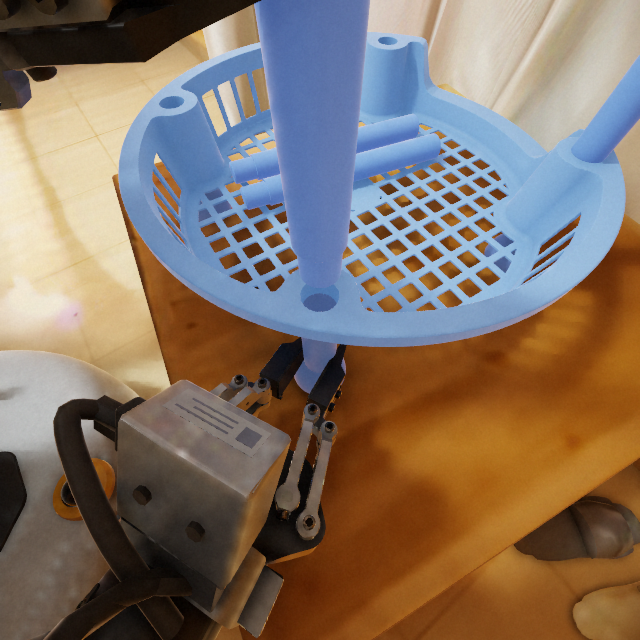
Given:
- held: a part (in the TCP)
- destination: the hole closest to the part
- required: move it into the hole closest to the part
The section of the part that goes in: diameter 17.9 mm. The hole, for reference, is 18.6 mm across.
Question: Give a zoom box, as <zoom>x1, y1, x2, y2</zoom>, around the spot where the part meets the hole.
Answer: <zoom>210, 90, 450, 330</zoom>
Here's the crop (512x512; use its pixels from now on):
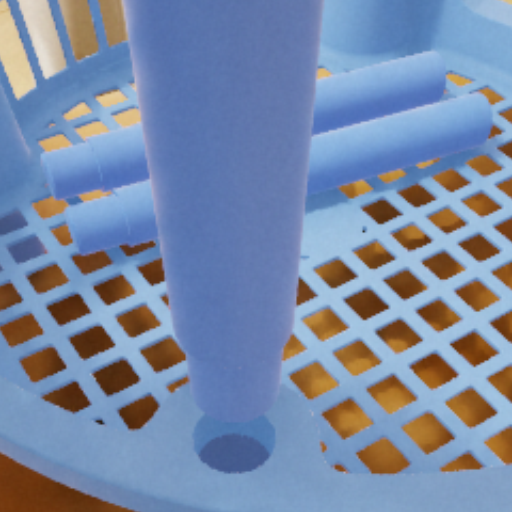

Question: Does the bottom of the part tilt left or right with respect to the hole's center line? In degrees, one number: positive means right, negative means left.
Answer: 1

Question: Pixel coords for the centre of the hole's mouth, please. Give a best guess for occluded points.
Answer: [234, 437]

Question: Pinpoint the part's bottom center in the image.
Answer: [235, 387]

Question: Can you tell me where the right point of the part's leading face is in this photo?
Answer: [280, 387]

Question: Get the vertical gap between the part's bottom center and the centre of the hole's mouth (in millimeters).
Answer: 19 mm

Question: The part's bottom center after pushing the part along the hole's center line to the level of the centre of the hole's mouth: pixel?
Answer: [235, 439]

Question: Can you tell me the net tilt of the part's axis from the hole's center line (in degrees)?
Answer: 3°
